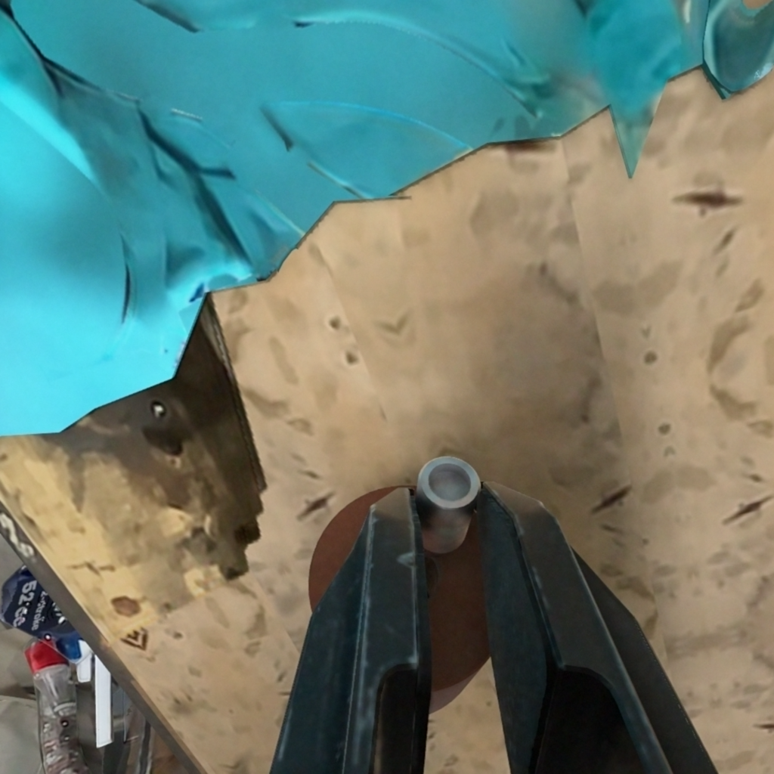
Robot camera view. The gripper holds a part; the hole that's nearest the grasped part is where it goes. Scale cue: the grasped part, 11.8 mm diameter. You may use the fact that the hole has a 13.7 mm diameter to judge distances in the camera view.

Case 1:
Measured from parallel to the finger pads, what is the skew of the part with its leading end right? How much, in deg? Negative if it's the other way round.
-1
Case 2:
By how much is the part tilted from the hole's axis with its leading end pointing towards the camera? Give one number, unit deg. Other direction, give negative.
+1
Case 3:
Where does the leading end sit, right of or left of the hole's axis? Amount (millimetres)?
Right, 4.0 mm
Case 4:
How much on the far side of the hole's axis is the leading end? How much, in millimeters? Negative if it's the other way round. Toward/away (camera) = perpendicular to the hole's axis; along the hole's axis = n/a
+3.8
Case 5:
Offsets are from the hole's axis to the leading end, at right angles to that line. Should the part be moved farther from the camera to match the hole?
No
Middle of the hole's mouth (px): [410, 574]
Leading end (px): [431, 556]
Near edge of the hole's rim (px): [403, 602]
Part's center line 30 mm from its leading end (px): [446, 494]
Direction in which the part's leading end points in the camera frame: [-0.03, 0.66, 0.75]
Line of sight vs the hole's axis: 20°
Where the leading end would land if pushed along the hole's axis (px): [429, 564]
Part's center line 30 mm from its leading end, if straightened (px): [447, 496]
